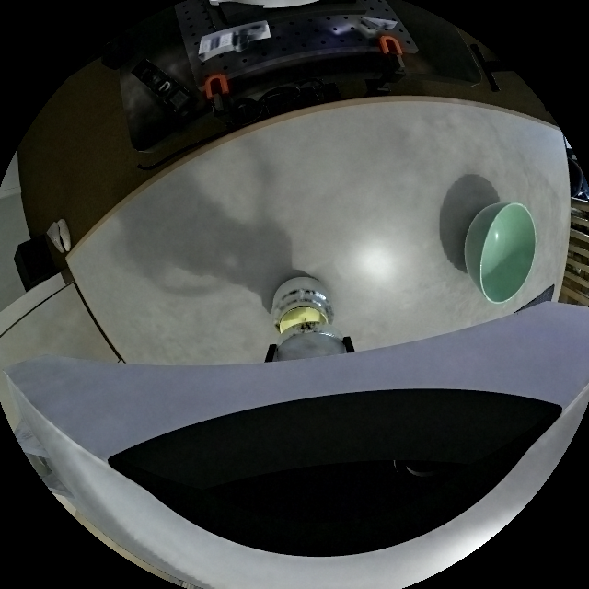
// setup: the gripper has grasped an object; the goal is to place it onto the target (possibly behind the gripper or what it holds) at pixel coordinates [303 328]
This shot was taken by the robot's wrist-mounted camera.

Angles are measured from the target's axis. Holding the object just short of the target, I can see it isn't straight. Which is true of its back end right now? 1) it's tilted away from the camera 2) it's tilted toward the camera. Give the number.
1

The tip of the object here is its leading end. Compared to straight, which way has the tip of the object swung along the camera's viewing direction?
Toward the camera

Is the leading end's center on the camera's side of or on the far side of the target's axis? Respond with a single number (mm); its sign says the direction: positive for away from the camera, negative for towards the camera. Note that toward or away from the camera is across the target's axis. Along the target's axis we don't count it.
-13.5

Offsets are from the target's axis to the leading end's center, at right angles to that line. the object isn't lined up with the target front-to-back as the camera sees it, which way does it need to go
back, away from the camera

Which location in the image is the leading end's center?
x=310, y=344

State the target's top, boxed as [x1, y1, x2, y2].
[279, 306, 327, 346]

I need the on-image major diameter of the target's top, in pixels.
49 px

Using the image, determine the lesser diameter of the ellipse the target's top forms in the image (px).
40 px

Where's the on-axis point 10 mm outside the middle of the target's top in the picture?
x=303, y=333

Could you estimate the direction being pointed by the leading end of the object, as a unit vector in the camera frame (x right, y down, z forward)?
[0.01, -0.61, 0.79]

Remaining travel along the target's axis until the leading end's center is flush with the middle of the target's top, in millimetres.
47.7 mm

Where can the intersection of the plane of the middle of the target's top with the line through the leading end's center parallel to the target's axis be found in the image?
x=308, y=317
